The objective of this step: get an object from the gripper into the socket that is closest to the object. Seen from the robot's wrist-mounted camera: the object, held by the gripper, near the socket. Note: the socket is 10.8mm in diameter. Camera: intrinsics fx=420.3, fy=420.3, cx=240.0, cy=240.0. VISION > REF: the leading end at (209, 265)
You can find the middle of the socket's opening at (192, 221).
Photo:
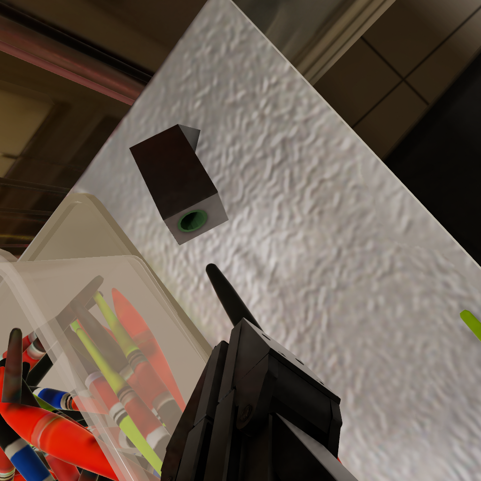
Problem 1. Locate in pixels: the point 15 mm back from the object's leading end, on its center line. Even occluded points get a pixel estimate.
(225, 291)

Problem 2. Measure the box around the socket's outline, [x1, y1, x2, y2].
[180, 211, 204, 229]

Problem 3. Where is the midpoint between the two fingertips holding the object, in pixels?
(254, 357)

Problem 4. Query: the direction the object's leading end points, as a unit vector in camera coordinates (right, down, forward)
[-0.49, -0.70, 0.52]

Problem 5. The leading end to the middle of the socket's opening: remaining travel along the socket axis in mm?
11.2 mm

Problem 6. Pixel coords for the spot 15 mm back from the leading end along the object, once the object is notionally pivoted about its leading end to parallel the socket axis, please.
(223, 293)

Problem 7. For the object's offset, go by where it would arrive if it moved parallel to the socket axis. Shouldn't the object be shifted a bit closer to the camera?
Yes

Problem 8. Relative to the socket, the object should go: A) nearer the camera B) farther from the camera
A
